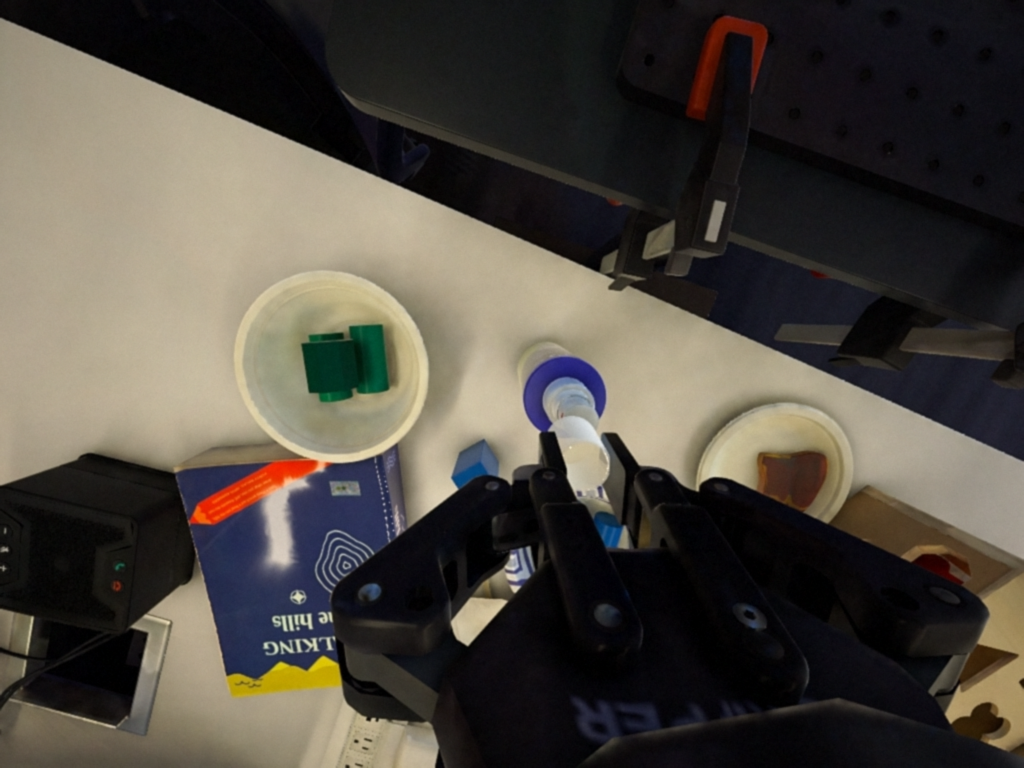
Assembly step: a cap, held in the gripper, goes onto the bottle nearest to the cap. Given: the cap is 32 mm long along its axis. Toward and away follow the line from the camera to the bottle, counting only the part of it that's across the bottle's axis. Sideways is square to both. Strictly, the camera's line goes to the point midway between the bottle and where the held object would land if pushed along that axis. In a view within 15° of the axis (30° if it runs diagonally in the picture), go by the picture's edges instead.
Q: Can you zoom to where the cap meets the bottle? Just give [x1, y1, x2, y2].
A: [500, 370, 640, 510]
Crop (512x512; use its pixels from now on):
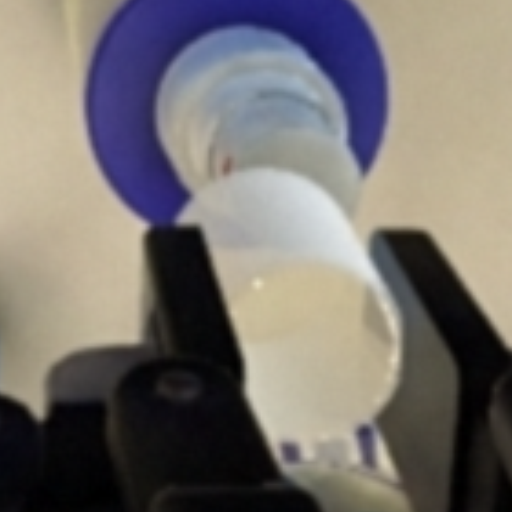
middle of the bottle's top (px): (297, 190)
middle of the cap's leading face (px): (260, 259)
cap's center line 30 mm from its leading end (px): (305, 349)
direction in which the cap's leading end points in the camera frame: [-0.02, -0.18, 0.98]
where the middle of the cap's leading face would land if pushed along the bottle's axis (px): (257, 254)
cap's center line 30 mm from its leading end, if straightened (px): (303, 349)
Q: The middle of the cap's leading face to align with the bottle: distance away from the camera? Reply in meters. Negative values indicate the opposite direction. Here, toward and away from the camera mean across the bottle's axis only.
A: -0.005
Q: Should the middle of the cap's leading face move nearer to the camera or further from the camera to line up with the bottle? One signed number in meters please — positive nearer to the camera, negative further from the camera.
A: +0.005
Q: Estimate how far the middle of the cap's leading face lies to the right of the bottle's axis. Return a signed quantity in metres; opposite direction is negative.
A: -0.009
